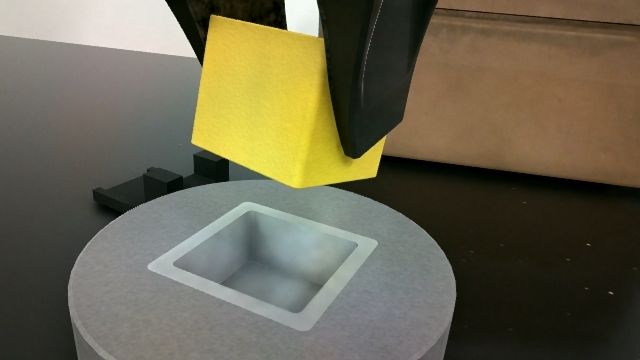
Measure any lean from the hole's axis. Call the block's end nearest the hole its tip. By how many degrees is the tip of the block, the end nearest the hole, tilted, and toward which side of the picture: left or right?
9° to the left

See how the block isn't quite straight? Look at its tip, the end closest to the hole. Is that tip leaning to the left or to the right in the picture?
Left

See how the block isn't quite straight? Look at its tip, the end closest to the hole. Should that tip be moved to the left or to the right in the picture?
Right

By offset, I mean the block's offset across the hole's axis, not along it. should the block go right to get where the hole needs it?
no

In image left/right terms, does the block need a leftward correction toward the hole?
Yes

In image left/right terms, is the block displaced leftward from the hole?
No

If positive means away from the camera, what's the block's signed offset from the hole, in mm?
+3 mm

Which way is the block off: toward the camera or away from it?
Away from the camera, 3 mm.

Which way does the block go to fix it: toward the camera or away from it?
Toward the camera, 3 mm.

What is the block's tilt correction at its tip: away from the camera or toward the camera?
The tip needs 8° away from the camera.

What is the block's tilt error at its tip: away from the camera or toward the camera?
The tip is off by 8° toward the camera.

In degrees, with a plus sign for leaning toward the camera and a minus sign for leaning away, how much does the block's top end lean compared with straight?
-8°
